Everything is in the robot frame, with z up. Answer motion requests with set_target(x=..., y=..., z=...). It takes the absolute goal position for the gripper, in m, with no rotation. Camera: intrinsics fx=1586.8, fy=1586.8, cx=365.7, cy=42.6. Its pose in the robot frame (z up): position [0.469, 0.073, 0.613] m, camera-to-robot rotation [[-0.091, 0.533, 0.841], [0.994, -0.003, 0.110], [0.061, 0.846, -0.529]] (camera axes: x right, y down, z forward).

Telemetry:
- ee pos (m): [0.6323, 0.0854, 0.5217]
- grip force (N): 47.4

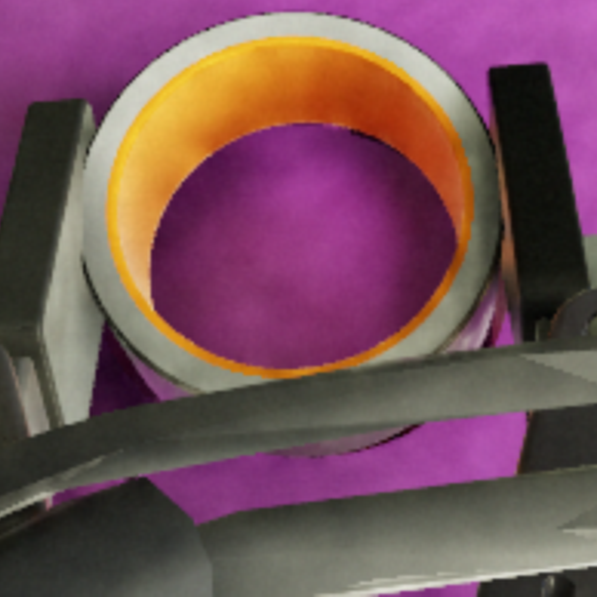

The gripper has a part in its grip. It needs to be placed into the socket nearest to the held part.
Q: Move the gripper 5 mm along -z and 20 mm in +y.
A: set_target(x=0.6323, y=0.1054, z=0.5167)
